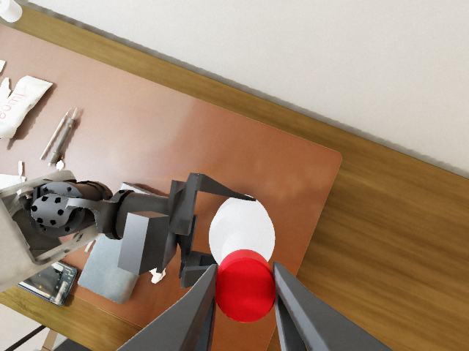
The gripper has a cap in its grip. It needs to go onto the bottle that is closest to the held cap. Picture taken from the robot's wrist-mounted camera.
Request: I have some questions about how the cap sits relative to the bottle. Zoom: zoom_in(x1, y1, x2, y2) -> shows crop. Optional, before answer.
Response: zoom_in(190, 220, 290, 320)
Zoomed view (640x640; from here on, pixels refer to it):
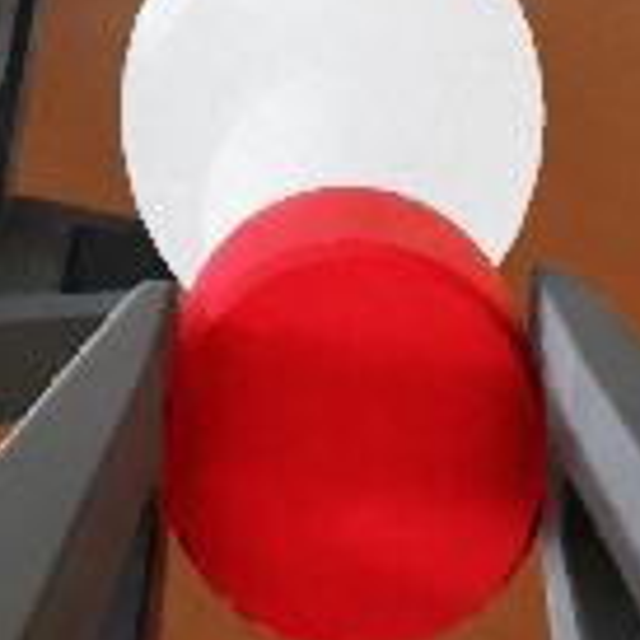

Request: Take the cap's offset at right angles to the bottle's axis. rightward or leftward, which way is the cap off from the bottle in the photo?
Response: rightward

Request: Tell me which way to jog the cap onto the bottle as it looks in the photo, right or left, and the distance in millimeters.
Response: Left, 2.0 millimeters

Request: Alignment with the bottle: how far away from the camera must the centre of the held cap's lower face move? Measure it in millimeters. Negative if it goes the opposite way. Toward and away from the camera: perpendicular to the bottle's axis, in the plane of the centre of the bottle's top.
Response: 3.7

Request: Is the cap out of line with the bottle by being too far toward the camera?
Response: Yes

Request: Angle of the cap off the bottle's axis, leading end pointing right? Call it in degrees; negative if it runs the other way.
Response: -1
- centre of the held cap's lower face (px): [349, 365]
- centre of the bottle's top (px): [328, 300]
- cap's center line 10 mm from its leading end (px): [352, 418]
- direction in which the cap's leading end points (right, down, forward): [0.02, 0.09, 1.00]
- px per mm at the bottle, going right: 9.3
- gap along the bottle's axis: 24.3 mm
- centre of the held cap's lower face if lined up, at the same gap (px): [326, 408]
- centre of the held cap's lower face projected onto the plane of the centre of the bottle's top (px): [346, 264]
